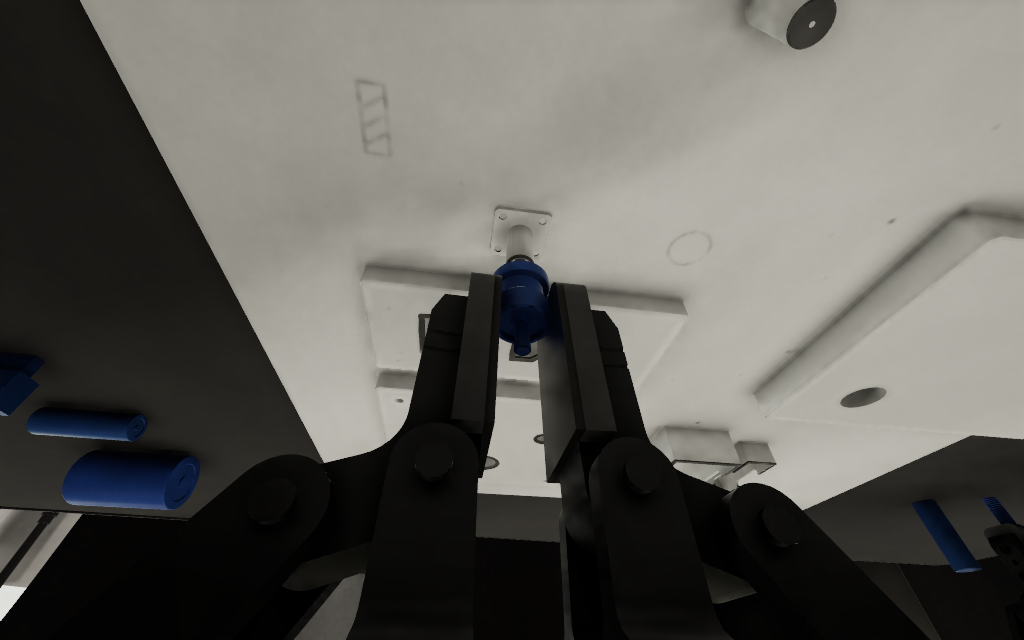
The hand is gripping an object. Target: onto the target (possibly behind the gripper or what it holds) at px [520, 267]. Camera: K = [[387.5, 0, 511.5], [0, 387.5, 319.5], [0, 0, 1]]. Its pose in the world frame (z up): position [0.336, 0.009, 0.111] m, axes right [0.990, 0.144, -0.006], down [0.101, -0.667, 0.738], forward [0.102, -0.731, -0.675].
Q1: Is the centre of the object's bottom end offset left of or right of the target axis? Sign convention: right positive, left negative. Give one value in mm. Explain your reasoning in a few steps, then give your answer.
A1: Leading end at (520, 282), target at (520, 267)
Gap along the axis ≈ 14.5 mm
Pushed straight on, it lands at (519, 246)
Its miss has a component of 0.3 px left
Scale that way ≈ 3.52 px/mm
Offset = 0.3 / 3.52 = 0.1 mm
Answer: -0.1
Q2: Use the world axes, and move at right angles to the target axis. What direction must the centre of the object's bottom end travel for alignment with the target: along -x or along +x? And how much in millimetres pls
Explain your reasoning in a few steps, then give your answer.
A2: Move right ≈ 0.1 mm, along [0.99, 0.17, 0.00]
Move farther from the camera ≈ 7.2 mm, along [0.17, -0.99, 0.00]
x: 0.1 × 0.99 + 7.2 × 0.17 = 1.3 mm
Answer: +x, 1.3 mm
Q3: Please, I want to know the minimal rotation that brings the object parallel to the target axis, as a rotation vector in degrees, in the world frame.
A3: [1, 0, 0]
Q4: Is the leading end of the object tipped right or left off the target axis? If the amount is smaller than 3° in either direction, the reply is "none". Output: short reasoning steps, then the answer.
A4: Leading end at (520, 282)
20 mm back along its center line: (521, 342)
If it were straight, that would be at (520, 344)
The difference has a component of 0.4 px right
At about 4.62 px/mm, that's 0.4 / 4.62 = 0.1 mm
Its rear end leans asin(0.1 / 20) = 0° that way
Answer: none
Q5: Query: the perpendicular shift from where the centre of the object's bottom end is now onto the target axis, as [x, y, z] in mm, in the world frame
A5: [1.3, -7.1, 0.0]
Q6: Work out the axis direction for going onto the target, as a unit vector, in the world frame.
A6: [0.00, 0.00, -1.00]
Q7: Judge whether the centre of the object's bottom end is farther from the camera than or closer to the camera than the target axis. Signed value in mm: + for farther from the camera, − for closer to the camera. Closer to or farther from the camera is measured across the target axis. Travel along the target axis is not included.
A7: -7.2
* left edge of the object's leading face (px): (491, 282)
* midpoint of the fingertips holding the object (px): (521, 328)
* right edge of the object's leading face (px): (548, 281)
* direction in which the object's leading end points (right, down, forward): [0.00, -0.72, 0.69]
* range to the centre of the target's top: 11.4 cm
